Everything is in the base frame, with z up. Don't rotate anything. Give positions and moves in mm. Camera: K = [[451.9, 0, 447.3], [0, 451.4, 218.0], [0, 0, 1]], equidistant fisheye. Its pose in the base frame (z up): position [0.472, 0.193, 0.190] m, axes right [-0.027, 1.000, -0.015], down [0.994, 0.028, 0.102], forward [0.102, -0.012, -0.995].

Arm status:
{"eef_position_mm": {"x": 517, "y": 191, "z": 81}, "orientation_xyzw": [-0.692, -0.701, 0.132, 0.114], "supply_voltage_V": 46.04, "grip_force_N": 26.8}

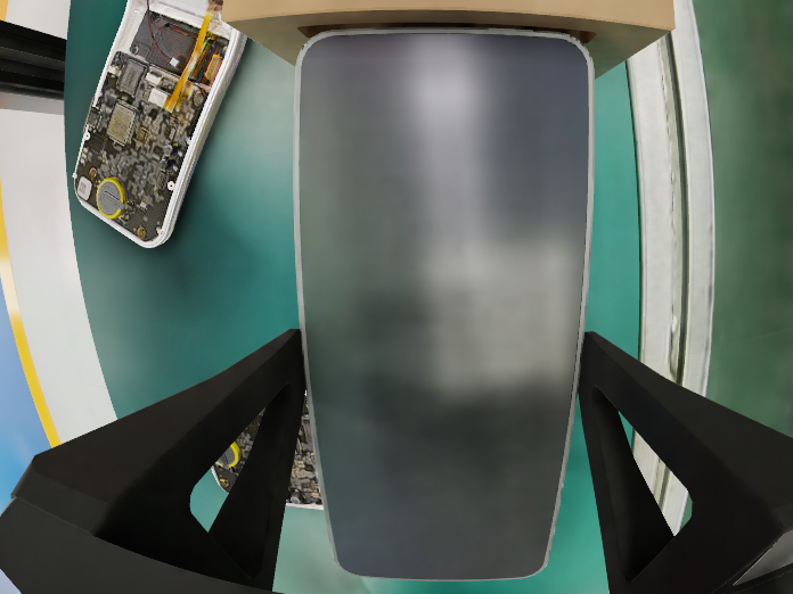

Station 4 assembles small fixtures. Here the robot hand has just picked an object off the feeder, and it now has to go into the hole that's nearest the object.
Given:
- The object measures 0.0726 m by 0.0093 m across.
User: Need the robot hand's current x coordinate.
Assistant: 517

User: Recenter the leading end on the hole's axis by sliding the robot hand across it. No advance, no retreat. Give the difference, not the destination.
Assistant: {"x": 0, "y": 0, "z": -2}

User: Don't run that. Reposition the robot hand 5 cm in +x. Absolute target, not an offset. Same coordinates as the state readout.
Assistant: {"x": 567, "y": 191, "z": 81}
